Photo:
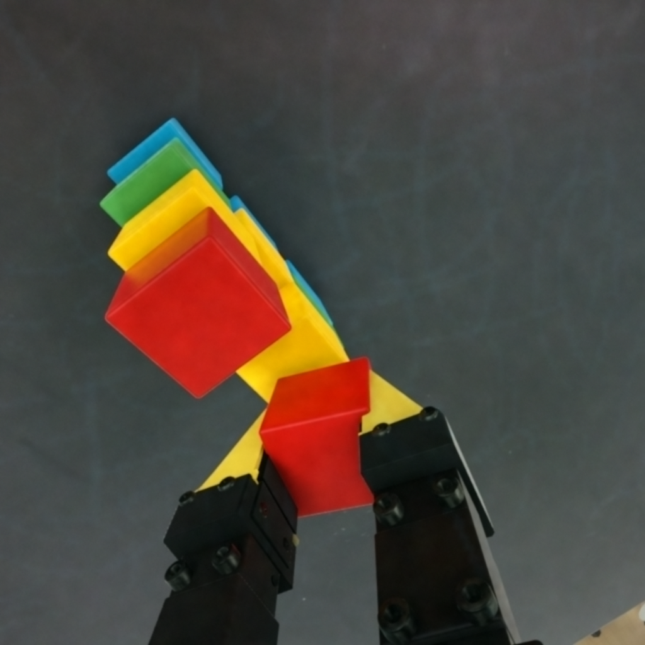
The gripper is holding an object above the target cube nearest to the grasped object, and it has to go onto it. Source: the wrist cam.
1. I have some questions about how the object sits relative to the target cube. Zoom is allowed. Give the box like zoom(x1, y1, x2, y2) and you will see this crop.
zoom(200, 250, 480, 530)
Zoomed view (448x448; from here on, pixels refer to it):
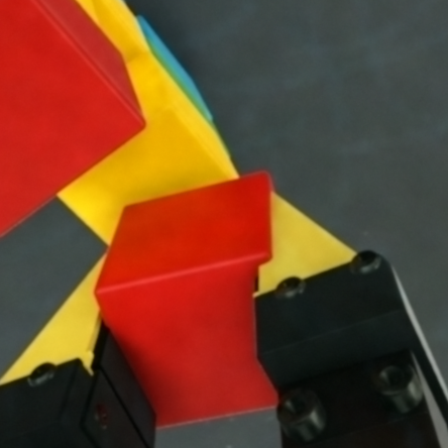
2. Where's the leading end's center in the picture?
[215, 250]
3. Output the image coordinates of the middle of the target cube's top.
[154, 195]
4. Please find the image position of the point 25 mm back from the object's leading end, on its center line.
[207, 329]
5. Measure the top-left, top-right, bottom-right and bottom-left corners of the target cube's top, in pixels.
[50, 191], [172, 101], [251, 198], [139, 277]
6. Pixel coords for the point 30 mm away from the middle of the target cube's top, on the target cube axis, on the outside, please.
[184, 289]
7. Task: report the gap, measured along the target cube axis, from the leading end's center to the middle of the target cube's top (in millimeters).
11 mm
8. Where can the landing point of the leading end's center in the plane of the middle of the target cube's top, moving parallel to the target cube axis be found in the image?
[203, 220]
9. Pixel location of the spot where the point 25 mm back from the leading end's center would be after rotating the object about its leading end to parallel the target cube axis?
[250, 338]
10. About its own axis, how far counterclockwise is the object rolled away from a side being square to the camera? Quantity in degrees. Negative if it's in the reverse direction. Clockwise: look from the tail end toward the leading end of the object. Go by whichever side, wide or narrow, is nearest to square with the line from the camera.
22
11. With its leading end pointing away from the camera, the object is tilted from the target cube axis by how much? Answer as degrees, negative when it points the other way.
11
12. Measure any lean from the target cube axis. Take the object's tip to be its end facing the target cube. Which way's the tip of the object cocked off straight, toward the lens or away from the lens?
Away
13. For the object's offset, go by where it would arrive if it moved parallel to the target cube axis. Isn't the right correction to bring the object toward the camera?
Yes
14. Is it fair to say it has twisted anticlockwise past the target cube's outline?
No
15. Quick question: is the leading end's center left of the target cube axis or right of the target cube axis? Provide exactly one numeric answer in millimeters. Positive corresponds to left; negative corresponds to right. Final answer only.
-8
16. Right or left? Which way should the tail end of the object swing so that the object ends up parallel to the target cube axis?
right
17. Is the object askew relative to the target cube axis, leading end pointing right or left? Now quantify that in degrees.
right, 15°
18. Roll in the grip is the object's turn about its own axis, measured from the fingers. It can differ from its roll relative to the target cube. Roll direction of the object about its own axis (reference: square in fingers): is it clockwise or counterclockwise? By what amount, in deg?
clockwise, 8°
